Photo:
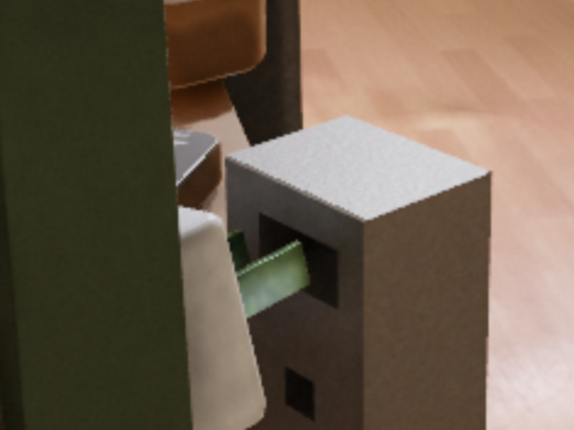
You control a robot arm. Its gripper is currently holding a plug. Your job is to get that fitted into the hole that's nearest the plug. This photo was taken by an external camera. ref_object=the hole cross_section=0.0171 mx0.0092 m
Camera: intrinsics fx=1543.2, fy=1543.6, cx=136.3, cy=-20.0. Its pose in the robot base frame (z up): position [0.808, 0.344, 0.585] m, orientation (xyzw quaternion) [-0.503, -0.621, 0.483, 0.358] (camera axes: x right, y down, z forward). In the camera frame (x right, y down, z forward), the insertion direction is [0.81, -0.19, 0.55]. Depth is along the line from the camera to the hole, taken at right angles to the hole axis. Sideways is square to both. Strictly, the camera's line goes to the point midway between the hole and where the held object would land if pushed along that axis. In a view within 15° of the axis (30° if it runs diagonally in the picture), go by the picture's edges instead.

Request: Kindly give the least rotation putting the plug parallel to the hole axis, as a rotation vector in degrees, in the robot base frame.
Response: [-3, -4, -2]
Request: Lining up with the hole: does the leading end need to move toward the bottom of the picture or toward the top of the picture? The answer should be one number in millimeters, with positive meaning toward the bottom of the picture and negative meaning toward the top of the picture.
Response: +2
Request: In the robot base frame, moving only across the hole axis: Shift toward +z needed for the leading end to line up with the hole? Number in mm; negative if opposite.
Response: -2
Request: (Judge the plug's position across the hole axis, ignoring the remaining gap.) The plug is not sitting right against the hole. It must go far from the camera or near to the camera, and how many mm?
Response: Far from the camera, by 1 mm.
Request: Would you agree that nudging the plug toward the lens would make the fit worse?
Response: Yes
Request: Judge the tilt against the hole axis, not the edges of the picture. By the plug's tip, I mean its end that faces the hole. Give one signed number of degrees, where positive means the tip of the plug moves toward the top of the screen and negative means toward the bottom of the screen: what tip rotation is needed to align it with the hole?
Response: -5.2
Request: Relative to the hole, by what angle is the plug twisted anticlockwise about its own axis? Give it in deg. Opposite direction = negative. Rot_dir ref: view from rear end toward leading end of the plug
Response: +11.5
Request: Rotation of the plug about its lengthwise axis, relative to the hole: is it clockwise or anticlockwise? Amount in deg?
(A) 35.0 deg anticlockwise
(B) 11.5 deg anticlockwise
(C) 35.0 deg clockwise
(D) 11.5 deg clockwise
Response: B
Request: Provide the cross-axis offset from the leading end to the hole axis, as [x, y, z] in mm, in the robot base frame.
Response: [0.1, 0.2, -2.0]
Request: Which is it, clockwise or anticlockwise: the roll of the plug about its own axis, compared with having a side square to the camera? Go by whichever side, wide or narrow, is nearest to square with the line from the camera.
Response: clockwise
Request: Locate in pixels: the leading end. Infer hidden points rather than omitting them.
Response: [273, 255]
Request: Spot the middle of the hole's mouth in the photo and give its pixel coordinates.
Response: [297, 259]
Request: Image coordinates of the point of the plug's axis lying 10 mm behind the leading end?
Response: [221, 283]
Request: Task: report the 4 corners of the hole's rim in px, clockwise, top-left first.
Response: [258, 211], [338, 251], [338, 310], [259, 268]
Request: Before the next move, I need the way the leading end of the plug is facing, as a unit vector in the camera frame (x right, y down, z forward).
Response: [0.78, -0.28, 0.55]
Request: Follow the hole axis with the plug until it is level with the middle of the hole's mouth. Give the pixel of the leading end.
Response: [296, 246]
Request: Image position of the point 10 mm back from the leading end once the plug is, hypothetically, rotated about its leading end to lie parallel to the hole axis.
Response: [219, 276]
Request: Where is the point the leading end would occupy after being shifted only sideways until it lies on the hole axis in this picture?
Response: [274, 268]
